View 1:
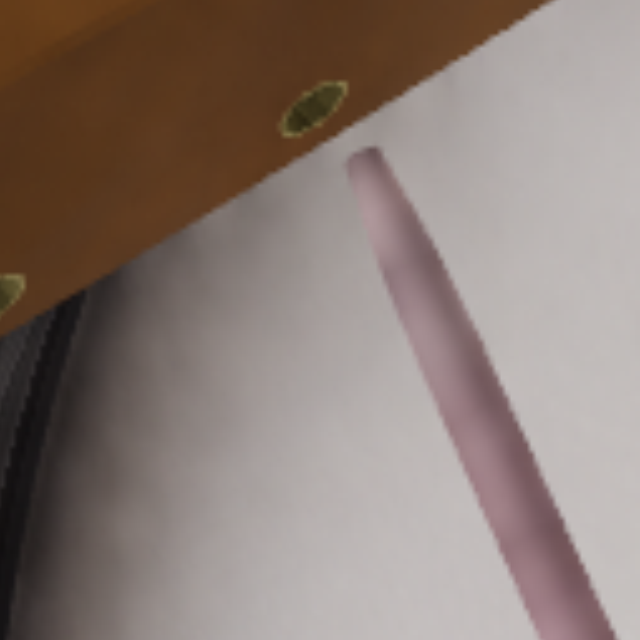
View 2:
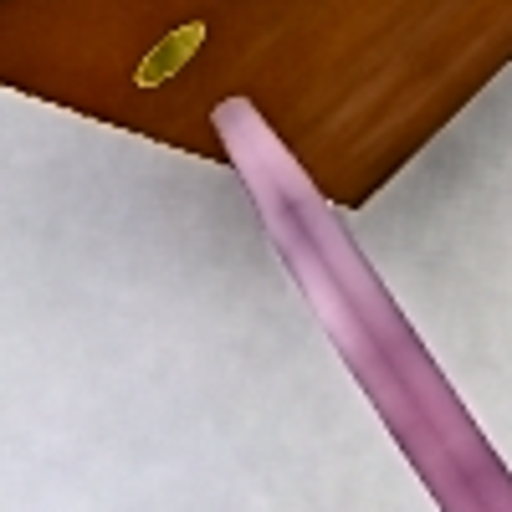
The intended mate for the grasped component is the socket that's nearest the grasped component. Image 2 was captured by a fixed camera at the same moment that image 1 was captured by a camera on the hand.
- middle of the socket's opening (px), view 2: (170, 54)
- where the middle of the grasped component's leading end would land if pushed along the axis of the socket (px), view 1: (318, 102)
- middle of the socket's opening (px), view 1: (313, 108)
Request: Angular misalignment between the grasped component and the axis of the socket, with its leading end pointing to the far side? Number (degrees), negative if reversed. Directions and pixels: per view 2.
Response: 11
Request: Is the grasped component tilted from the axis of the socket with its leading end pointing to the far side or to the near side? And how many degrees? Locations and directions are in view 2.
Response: 11° to the far side
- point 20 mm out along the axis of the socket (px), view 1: (493, 332)
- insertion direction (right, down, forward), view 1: [-0.56, -0.65, 0.51]
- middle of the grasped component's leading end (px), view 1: (361, 155)
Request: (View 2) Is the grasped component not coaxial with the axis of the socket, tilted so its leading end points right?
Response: yes
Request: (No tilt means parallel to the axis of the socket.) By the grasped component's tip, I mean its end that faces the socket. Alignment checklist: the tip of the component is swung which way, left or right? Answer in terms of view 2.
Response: right
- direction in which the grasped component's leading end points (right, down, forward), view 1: [-0.37, -0.81, 0.46]
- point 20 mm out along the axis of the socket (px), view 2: (390, 296)
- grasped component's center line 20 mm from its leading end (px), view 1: (483, 429)
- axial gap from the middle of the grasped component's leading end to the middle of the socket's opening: 5.0 mm
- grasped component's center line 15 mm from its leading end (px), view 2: (353, 307)
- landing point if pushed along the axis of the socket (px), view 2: (177, 51)
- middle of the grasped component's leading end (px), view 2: (229, 109)
